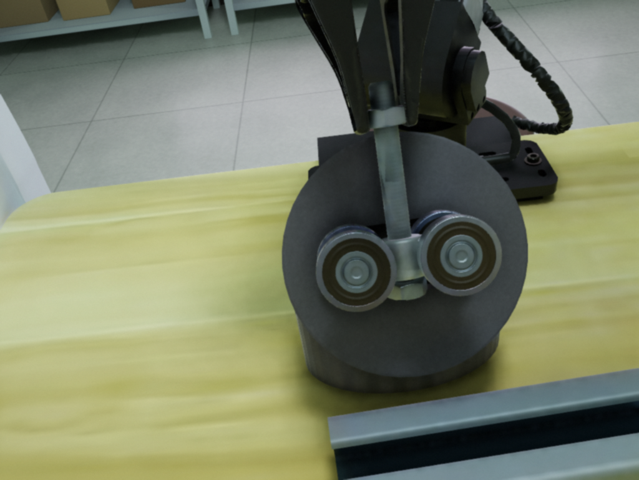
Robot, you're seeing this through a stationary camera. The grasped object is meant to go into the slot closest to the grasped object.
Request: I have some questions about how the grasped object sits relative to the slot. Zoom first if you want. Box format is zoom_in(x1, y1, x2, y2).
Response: zoom_in(250, 70, 560, 380)
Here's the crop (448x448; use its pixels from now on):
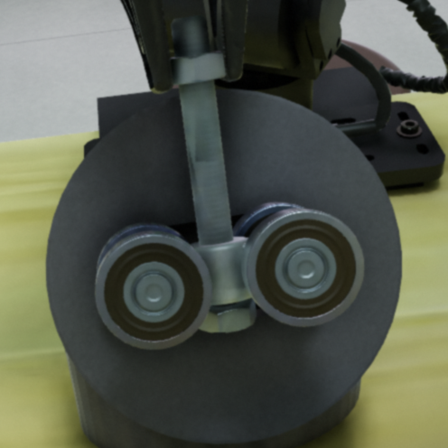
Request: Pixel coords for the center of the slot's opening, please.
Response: (224, 269)
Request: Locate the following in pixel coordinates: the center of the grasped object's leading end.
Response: (211, 261)
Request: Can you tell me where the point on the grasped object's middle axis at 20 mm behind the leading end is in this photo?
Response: (218, 269)
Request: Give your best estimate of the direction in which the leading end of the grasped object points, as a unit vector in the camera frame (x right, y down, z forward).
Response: [0.01, -0.10, 0.99]
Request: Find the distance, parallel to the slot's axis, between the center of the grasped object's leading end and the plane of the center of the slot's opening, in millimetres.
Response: Can't tell exactly from nearly end-on: about 0 to 6 mm. A side view would settle it.
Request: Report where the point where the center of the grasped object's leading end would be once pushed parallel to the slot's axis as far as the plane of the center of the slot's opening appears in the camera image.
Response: (211, 261)
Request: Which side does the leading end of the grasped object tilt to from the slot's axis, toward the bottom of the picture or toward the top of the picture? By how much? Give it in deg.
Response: 1 deg up
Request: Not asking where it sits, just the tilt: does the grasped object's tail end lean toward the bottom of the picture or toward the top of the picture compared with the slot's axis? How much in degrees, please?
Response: 1 deg down
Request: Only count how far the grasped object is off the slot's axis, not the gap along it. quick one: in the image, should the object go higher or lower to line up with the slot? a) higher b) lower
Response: b
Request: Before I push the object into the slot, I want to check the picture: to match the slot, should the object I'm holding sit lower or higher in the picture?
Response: lower
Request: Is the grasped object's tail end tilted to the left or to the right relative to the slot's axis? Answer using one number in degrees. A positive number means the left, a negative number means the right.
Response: 1
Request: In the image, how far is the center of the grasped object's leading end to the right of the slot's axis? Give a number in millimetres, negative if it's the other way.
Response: -4.9
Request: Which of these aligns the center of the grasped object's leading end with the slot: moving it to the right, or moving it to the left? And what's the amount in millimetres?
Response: 4.9 mm right
